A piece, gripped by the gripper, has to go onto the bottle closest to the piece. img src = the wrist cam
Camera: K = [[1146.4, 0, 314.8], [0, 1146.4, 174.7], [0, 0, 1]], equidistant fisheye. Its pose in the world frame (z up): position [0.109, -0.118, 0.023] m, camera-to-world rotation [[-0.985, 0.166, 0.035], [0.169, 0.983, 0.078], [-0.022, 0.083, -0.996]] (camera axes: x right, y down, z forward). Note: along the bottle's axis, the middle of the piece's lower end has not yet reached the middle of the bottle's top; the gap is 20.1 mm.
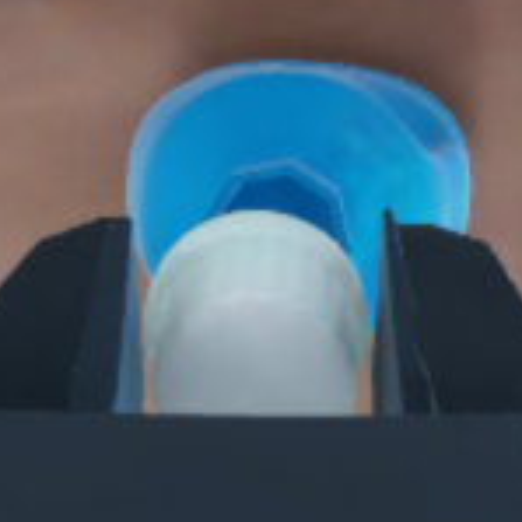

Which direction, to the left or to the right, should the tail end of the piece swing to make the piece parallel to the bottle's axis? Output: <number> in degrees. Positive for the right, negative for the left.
-3
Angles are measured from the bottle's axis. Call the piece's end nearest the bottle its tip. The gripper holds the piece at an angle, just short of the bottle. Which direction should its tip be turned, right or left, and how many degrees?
Right, 3 degrees
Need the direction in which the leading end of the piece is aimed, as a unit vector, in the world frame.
[0.04, -0.13, -0.99]
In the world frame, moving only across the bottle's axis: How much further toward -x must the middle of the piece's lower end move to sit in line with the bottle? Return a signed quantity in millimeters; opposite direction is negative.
2.1
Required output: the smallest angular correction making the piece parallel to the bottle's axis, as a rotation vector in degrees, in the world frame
[8, 2, 0]
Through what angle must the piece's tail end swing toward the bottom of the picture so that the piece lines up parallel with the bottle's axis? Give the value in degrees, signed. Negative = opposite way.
-7
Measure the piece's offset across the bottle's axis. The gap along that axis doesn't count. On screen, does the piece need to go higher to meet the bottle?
Yes
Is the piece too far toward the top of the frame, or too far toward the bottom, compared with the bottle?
Too far toward the bottom
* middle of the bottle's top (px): [275, 239]
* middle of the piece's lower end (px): [256, 314]
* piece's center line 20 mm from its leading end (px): [254, 377]
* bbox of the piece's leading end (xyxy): [148, 208, 365, 413]
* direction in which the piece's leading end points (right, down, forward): [-0.04, -0.20, 0.98]
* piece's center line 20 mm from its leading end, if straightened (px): [242, 354]
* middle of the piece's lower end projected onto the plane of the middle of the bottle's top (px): [267, 284]
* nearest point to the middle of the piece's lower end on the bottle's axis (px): [265, 263]
